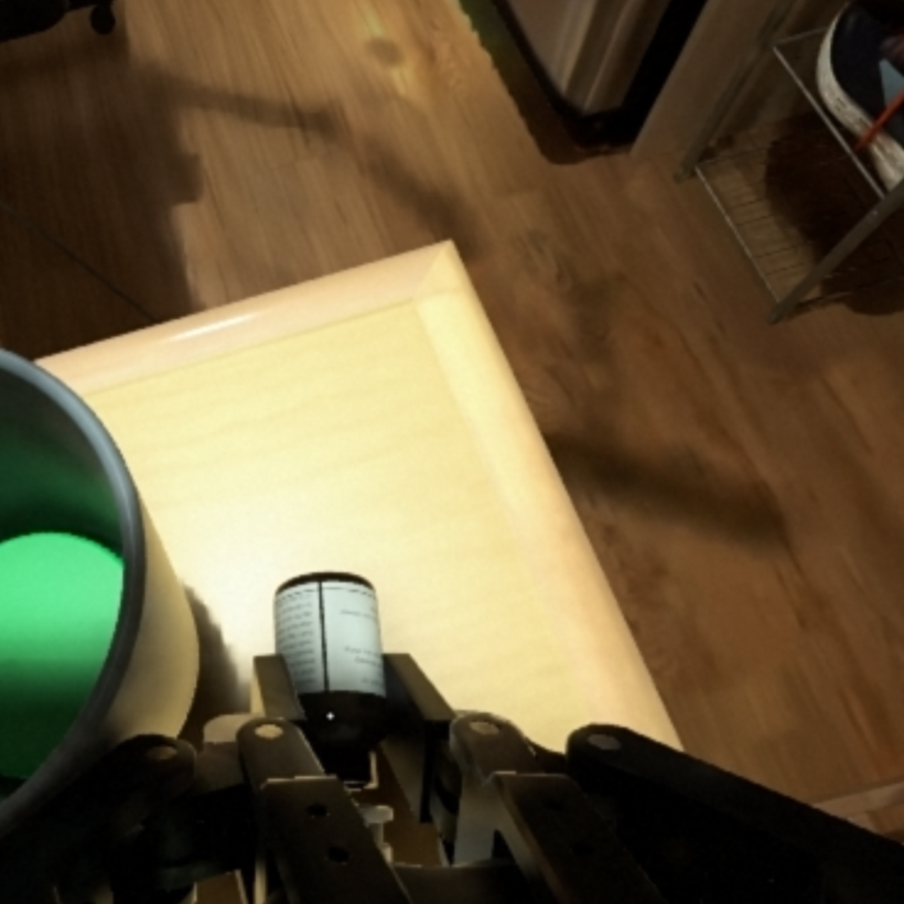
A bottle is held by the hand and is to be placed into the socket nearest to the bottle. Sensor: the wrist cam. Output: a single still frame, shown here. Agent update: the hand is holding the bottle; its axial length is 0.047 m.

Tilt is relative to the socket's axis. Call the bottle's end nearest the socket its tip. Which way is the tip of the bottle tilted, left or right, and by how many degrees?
Right, 2.2 degrees

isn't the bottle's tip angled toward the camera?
yes
